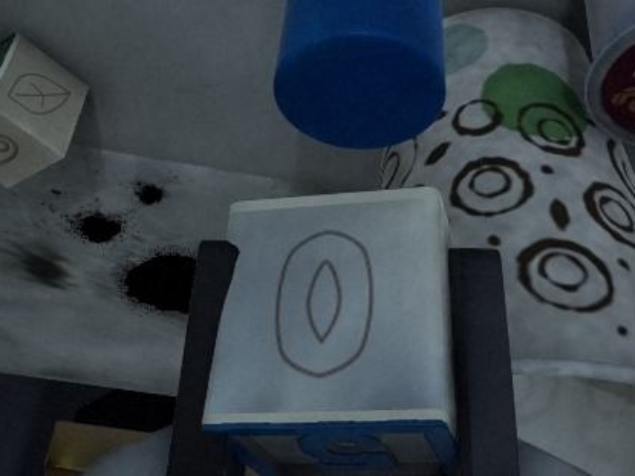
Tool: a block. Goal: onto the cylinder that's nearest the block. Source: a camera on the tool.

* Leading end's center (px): (353, 240)
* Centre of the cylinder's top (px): (358, 95)
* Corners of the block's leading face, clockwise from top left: (227, 201), (438, 185), (464, 275), (286, 284)
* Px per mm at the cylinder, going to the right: 5.9
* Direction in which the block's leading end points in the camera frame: [0.05, -0.78, 0.62]
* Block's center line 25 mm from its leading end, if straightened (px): (345, 410)
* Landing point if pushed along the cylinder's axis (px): (360, 107)
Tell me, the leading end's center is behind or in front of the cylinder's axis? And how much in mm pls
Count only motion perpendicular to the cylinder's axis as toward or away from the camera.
Behind, 2.9 mm
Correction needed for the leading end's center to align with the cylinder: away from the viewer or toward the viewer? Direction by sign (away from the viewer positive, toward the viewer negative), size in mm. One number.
-2.9
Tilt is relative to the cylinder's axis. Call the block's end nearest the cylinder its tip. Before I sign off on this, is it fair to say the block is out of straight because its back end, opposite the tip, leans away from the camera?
Yes
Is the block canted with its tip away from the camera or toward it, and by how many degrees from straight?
Tip toward the camera, 9°
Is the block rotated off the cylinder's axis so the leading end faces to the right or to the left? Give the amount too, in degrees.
Left, 1°
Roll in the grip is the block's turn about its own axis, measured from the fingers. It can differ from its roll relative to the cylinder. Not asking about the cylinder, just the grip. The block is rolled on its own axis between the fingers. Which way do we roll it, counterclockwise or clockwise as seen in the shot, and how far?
Clockwise, 12°
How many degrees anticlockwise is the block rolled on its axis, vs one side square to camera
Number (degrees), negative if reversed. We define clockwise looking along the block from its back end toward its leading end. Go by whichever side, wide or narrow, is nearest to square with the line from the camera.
13
